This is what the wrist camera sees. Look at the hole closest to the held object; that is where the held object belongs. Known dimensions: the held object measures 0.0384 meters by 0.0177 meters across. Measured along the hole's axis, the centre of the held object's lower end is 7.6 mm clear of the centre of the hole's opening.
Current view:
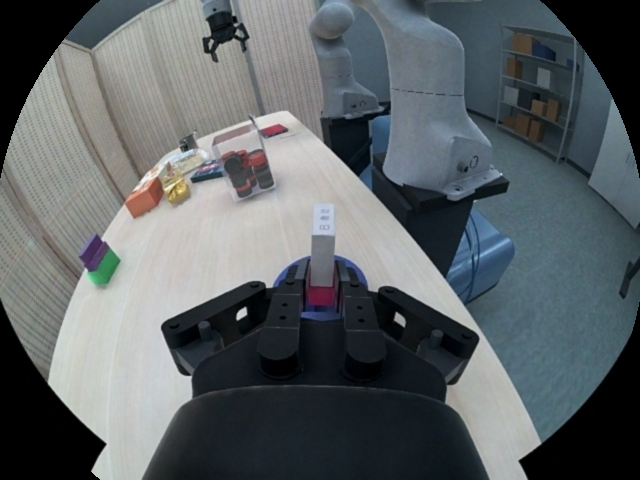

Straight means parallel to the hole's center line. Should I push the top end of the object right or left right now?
Left
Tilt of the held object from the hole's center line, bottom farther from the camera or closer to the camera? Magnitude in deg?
closer, 1°
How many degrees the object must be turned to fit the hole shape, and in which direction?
4° clockwise
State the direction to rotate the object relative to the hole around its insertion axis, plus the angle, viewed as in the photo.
clockwise, 4°
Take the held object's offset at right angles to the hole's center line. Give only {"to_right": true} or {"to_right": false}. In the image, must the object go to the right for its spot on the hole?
{"to_right": false}
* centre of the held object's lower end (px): (321, 285)
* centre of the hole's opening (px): (317, 290)
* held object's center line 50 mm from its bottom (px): (323, 236)
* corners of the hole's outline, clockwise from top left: (309, 272), (330, 271), (327, 311), (303, 311)
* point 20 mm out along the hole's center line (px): (313, 276)
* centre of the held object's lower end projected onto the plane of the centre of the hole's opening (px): (322, 290)
